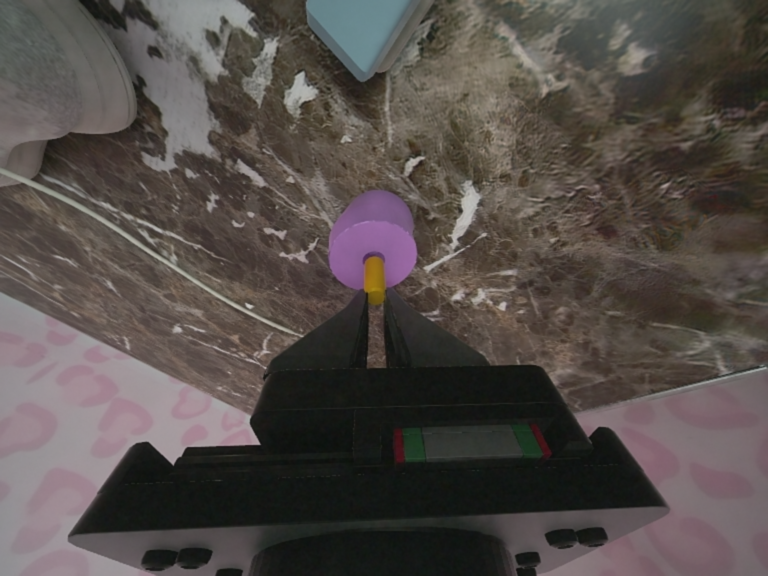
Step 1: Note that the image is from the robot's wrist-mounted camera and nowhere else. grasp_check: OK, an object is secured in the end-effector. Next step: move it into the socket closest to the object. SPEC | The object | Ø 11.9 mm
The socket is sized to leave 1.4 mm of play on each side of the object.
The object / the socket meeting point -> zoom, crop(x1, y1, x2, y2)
crop(310, 220, 420, 330)
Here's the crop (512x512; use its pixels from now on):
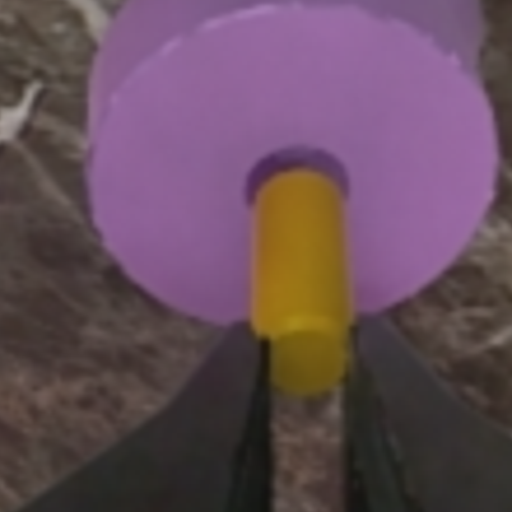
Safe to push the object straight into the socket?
Not yet. Tilt the object's rear end 4° to the right and 7° away from the viewer, pivoting on its leading end. Move the object 4 mm away from the viewer. Then push it straight in.
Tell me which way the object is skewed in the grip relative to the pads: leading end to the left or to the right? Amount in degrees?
left, 1°
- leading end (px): x=299, y=203
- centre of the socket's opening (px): x=297, y=189
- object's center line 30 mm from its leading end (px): x=304, y=351
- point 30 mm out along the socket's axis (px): x=322, y=344
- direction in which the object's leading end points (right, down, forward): [-0.05, -0.63, 0.78]
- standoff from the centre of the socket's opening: 8 mm
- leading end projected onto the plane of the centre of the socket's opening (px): x=293, y=165
